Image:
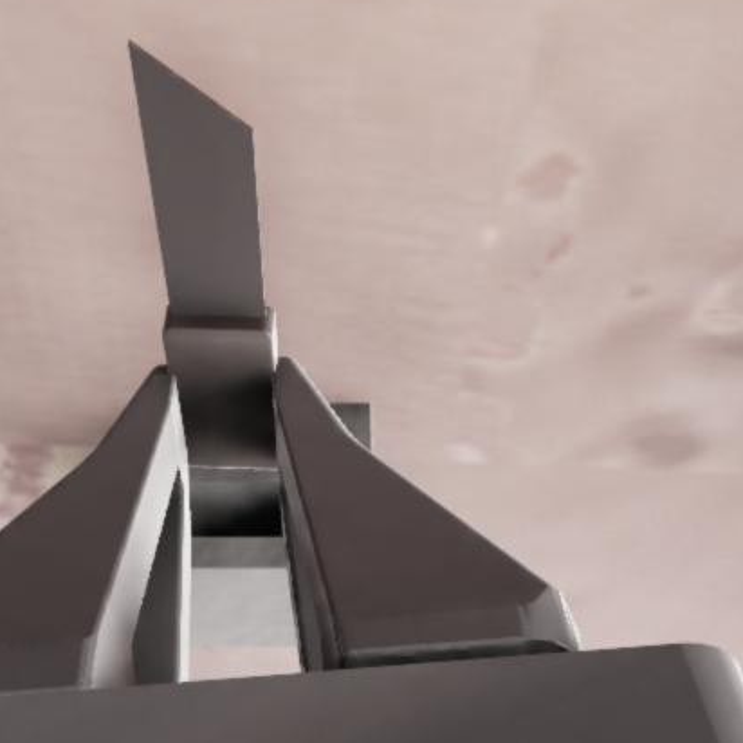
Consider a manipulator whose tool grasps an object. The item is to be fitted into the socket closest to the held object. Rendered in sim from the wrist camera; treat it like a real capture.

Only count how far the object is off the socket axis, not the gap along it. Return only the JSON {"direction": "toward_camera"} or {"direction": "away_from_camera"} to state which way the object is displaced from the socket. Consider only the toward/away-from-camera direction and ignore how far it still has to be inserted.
{"direction": "toward_camera"}
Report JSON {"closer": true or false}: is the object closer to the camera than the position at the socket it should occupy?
{"closer": true}
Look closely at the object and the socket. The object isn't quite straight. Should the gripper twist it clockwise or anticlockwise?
anticlockwise
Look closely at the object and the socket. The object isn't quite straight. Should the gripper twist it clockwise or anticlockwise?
anticlockwise
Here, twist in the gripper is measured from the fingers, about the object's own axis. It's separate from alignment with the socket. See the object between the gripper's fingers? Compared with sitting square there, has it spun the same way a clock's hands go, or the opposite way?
It has spun the same way as a clock's hands, by 8°.
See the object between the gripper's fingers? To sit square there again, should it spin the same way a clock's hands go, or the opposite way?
It should spin the opposite way to a clock's hands, by 8°.
